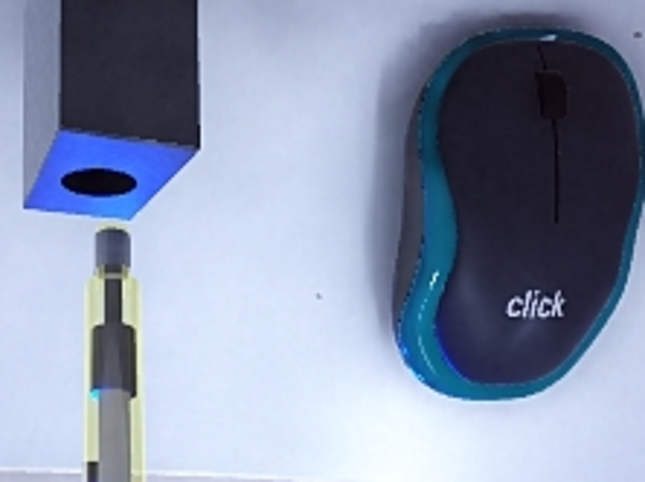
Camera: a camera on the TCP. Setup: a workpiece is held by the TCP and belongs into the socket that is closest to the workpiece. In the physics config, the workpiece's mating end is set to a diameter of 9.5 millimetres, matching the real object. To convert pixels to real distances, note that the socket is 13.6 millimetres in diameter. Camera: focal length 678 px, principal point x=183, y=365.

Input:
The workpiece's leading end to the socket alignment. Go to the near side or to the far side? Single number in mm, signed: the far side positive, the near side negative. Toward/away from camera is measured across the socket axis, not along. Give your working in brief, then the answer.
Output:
Leading end at x=112, y=230, socket at x=99, y=183
Gap along the axis ≈ 8.4 mm
Pushed straight in, it lands at x=112, y=185
Its miss has a component of 1.7 px to the far side
Scale that way ≈ 2.04 px/mm
Offset = 1.7 / 2.04 = 0.8 mm
Answer: -0.8

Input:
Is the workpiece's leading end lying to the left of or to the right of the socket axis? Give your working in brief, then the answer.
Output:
Leading end at x=112, y=230, socket at x=99, y=183
Gap along the axis ≈ 8.4 mm
Pushed straight in, it lands at x=112, y=185
Its miss has a component of 13.0 px right
Scale that way ≈ 5.61 px/mm
Offset = 13.0 / 5.61 = 2.3 mm
Answer: Right

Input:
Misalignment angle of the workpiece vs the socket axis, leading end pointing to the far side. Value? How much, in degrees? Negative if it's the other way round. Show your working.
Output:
If it were straight, the workpiece would be seen about 73° from end-on
It's seen about 58° from end-on
Its rear end leans 73 - 58 = 15° to the near side, so its leading end points to the far side
Answer: 15

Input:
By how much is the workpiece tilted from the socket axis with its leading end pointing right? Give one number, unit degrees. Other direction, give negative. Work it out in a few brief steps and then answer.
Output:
Leading end at x=112, y=230
30 mm back along its center line: x=114, y=389
If it were straight, that would be at x=112, y=398
The difference has a component of 0.7 px right
At about 5.95 px/mm, that's 0.7 / 5.95 = 0.1 mm
Its rear end leans asin(0.1 / 30) = 0° that way
Answer: 0
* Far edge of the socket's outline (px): x=99, y=196
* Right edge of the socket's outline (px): x=137, y=184
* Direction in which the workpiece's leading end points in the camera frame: [-0.05, -0.93, 0.36]
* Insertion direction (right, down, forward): [-0.01, -0.99, 0.10]
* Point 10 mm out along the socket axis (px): x=99, y=237
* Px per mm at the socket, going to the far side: 2.1
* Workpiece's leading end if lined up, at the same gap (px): x=99, y=229
